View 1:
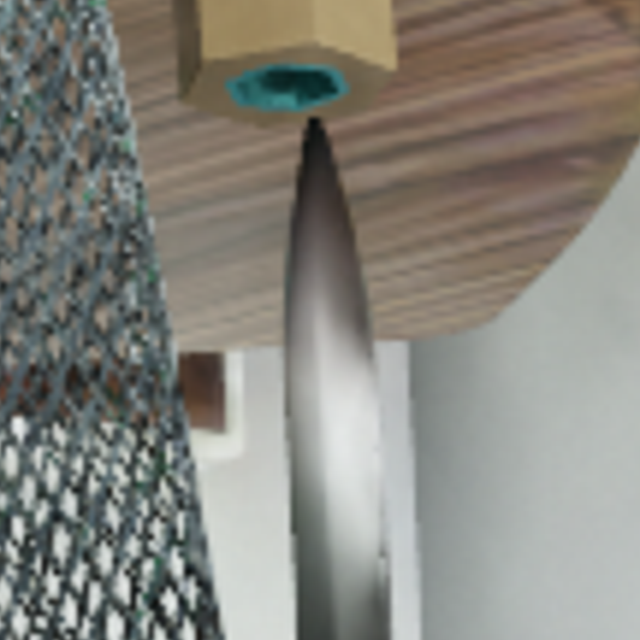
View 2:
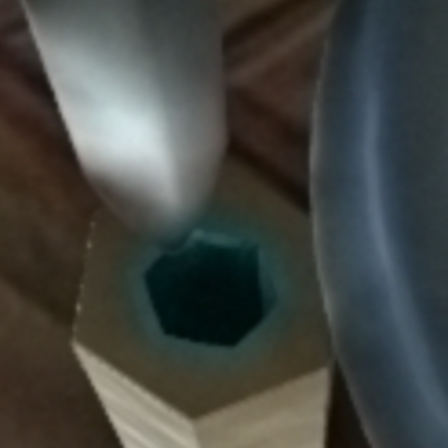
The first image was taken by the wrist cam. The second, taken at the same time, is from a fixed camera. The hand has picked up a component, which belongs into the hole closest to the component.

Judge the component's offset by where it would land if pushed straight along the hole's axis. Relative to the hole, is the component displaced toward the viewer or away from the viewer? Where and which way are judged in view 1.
Away from the viewer
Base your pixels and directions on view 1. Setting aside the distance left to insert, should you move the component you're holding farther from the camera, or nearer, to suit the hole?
Nearer
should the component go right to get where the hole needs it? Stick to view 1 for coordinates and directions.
no
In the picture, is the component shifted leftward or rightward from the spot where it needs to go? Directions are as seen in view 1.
It's shifted rightward.
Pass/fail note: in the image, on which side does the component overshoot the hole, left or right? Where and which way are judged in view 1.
Right
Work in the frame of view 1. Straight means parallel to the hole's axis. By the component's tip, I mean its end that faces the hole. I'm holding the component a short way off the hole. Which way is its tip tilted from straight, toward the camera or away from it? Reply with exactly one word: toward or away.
away
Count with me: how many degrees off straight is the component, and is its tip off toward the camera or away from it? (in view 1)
6 degrees, away from the camera.
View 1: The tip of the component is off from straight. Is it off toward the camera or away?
away
